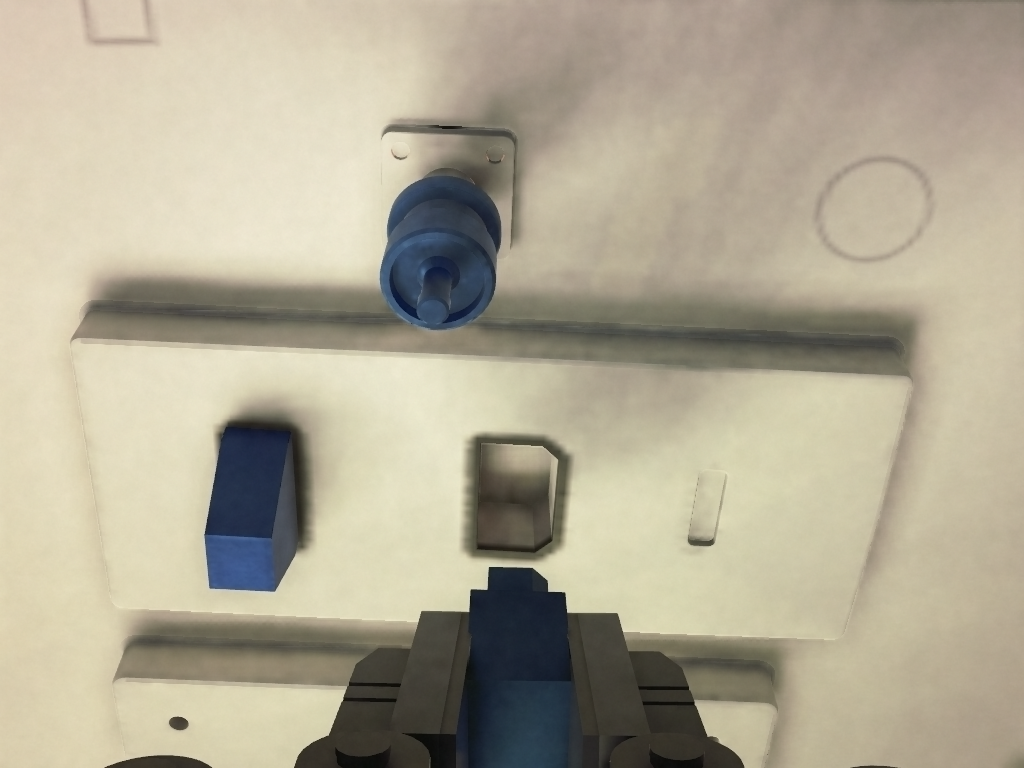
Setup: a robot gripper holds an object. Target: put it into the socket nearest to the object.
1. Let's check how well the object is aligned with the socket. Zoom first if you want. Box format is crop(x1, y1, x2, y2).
crop(230, 178, 820, 768)
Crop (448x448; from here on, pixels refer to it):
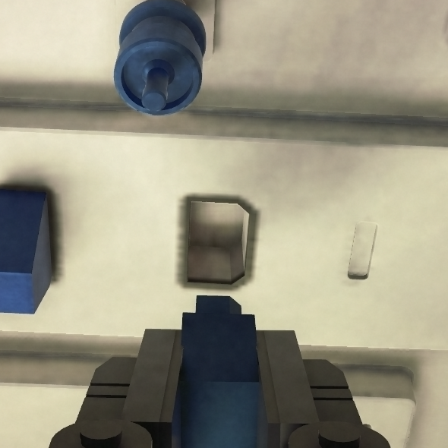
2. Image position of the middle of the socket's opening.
[217, 244]
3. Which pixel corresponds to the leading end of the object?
[218, 334]
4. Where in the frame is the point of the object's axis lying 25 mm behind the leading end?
[218, 433]
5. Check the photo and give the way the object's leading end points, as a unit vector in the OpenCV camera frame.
[0.00, -0.43, 0.90]
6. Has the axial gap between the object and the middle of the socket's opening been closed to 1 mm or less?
no
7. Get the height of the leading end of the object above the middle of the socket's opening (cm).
2.13 cm
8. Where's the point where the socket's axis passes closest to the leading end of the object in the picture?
[218, 319]
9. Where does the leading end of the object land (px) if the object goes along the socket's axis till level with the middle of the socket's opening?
[217, 258]
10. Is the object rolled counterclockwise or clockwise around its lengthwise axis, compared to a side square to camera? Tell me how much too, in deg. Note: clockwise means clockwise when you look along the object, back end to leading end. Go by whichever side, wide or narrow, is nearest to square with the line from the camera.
clockwise, 1°
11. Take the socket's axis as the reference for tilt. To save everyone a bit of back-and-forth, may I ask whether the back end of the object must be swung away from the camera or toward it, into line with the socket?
Away
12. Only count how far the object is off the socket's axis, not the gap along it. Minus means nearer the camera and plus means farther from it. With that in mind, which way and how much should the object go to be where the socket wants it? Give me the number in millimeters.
-3.5 mm
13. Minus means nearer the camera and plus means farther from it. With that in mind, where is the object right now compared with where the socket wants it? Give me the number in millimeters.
+3.5 mm
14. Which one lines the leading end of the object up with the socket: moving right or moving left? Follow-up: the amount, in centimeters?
0.00 cm
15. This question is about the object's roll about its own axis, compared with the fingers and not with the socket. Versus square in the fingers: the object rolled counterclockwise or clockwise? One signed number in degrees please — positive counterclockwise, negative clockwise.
0
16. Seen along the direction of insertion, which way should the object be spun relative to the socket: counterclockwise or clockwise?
It should be spun clockwise.
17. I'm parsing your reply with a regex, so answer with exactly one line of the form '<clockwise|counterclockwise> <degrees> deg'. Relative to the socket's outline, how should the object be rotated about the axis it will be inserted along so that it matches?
clockwise 3 deg
